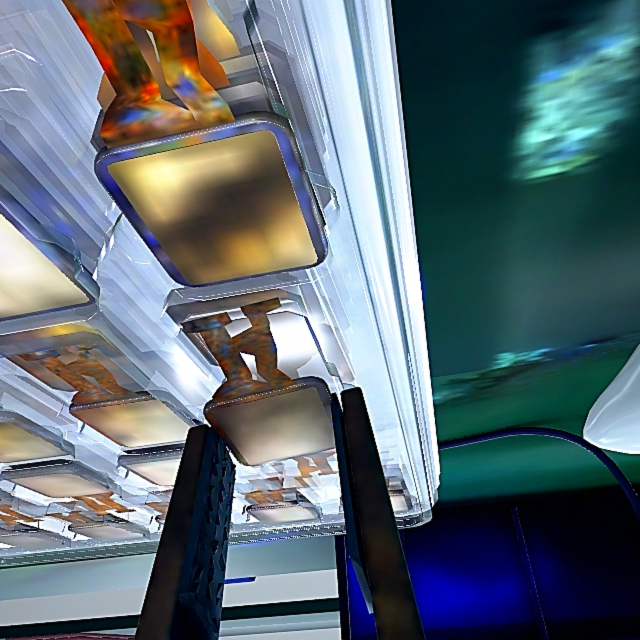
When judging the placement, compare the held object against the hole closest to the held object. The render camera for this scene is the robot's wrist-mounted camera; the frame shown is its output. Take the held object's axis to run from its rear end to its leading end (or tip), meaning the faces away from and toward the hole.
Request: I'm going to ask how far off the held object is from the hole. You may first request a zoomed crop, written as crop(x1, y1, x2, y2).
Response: crop(120, 250, 470, 600)
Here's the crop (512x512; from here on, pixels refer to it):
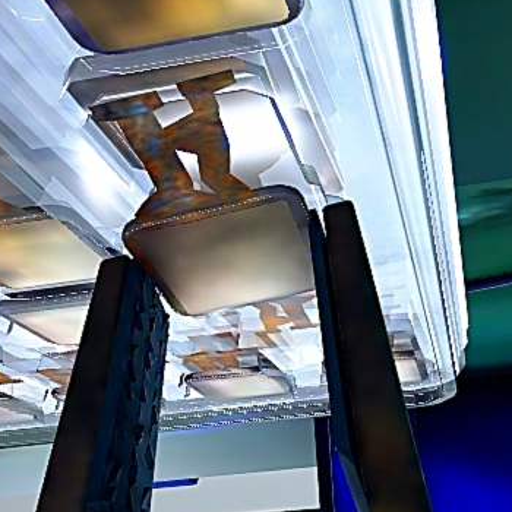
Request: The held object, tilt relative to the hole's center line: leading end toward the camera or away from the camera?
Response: away
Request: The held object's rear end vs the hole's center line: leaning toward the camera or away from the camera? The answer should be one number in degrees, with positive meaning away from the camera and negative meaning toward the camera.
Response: -9.2
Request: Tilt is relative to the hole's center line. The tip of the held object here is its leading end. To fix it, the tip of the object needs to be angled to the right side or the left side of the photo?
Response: It needs to be angled to the right side.
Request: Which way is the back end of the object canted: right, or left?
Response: It's canted right.
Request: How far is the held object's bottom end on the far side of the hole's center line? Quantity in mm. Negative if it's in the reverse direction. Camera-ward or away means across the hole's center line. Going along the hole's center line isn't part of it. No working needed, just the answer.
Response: 5
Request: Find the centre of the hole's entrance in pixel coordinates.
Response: [231, 201]
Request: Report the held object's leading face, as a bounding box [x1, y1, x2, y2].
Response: [112, 177, 334, 311]
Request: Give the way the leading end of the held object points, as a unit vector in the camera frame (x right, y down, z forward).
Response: [-0.13, -0.74, 0.66]
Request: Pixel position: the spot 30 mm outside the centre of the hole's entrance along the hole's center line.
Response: [234, 354]
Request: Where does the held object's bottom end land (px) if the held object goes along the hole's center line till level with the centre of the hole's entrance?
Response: [231, 211]
